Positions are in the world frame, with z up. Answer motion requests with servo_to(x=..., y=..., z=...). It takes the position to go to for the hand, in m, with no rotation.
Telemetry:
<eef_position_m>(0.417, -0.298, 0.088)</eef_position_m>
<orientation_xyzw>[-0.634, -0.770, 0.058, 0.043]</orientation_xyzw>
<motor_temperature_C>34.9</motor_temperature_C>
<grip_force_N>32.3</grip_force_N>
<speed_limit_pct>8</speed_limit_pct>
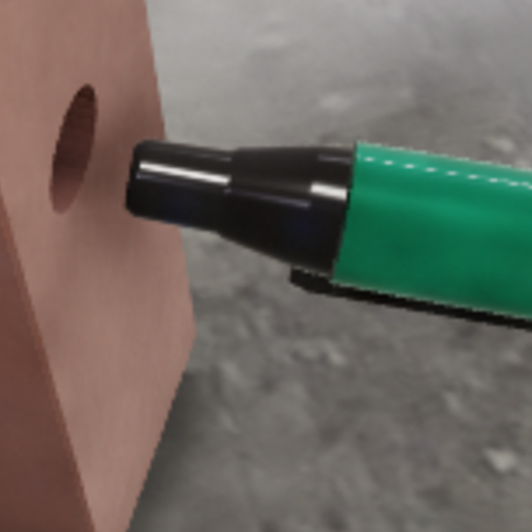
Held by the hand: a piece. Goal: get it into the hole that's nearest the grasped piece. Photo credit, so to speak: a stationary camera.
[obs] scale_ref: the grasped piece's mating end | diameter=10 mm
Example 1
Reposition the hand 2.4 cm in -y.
servo_to(x=0.417, y=-0.322, z=0.088)
